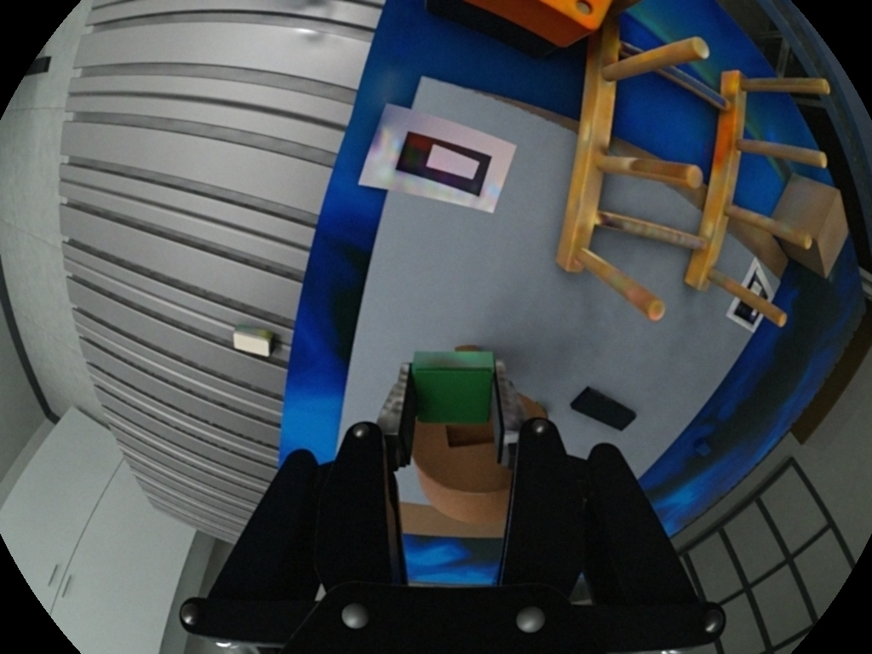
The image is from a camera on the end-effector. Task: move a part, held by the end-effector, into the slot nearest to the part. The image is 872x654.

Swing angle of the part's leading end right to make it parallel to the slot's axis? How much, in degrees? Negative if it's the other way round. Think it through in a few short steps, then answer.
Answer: Leading end at (453, 416)
30 mm back along its center line: (453, 363)
If it were straight, that would be at (447, 363)
The difference has a component of 5.9 px right
At about 2.56 px/mm, that's 5.9 / 2.56 = 2.3 mm
Its rear end leans asin(2.3 / 30) = 4° that way, so its leading end points left
=> 4

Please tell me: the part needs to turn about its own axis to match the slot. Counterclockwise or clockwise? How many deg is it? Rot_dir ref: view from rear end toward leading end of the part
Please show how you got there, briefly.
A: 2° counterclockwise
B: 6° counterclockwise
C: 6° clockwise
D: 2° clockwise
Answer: Across its leading end, its midline runs from (417, 415) to (488, 416)
Matched to the slot, that would run from (417, 417) to (488, 413)
So it's rolled about 6° clockwise
=> B

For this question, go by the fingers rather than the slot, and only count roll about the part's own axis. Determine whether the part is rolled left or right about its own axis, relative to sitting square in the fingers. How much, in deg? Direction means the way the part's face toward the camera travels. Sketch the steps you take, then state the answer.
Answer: Across its leading end, its midline runs from (417, 415) to (488, 416)
Square in the fingers, that would run from (417, 415) to (488, 415)
So it's rolled about 1° left
=> 1° left

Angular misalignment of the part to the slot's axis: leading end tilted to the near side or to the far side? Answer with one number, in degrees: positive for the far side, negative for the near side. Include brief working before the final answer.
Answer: If it were straight, the part would be seen about 43° from end-on
It's seen about 42° from end-on
Its rear end leans 43 - 42 = 1° to the near side, so its leading end points to the far side
=> 1

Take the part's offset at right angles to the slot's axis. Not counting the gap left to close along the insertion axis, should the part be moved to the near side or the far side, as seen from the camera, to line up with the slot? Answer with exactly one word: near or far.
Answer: far

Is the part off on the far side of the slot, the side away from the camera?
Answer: No

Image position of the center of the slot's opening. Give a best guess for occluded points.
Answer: (481, 432)

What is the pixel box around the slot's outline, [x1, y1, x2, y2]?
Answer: [445, 416, 518, 448]

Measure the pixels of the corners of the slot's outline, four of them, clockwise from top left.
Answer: (445, 425), (512, 416), (518, 439), (447, 448)

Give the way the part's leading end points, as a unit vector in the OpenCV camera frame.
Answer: [0.03, 0.85, 0.53]

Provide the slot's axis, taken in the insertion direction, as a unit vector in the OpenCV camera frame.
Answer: [0.11, 0.85, 0.52]

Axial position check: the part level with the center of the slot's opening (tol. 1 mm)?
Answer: No

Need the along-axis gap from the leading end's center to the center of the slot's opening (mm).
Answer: 23.5

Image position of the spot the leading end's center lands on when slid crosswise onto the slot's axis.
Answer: (480, 400)
